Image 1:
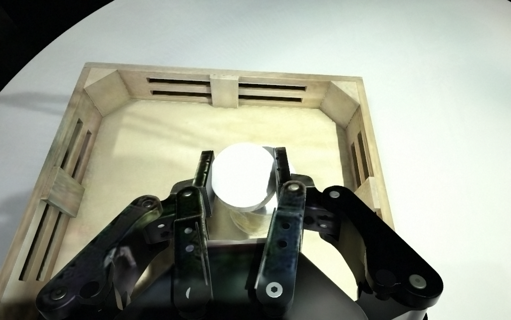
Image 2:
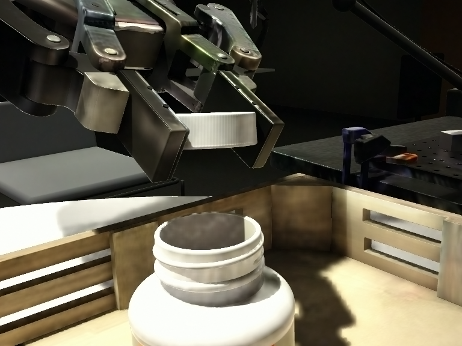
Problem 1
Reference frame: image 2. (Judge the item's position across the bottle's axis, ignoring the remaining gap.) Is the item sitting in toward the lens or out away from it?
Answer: out

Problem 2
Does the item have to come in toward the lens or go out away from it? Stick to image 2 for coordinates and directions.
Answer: in

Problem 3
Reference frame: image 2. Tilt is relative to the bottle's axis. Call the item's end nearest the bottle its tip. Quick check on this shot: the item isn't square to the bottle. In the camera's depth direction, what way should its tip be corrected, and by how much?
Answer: Away from the camera, 8.9°
